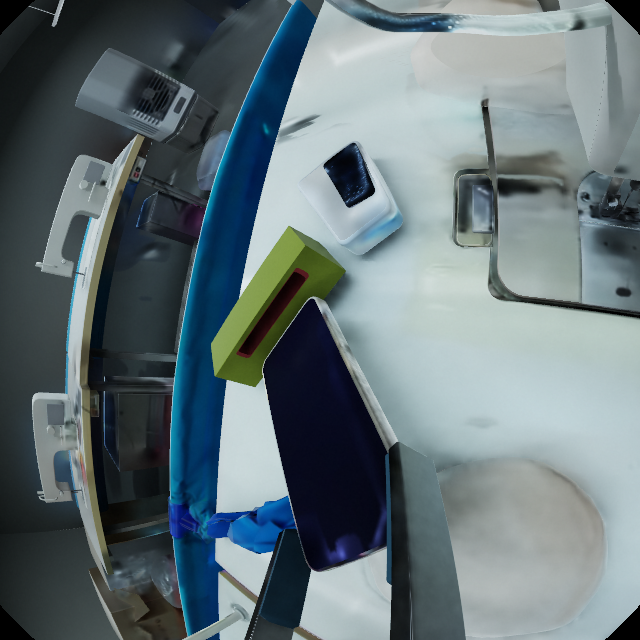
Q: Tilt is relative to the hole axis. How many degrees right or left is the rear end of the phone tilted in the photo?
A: 5° left.

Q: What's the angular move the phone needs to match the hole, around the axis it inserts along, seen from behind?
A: 4 degrees clockwise

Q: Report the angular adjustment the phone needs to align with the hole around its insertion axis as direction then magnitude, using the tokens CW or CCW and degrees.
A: CW 4

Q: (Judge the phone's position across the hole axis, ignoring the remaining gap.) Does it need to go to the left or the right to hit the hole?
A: left

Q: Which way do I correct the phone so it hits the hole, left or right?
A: left

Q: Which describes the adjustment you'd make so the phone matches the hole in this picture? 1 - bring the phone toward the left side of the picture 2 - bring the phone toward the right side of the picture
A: 1

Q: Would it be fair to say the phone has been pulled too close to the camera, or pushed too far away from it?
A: pushed
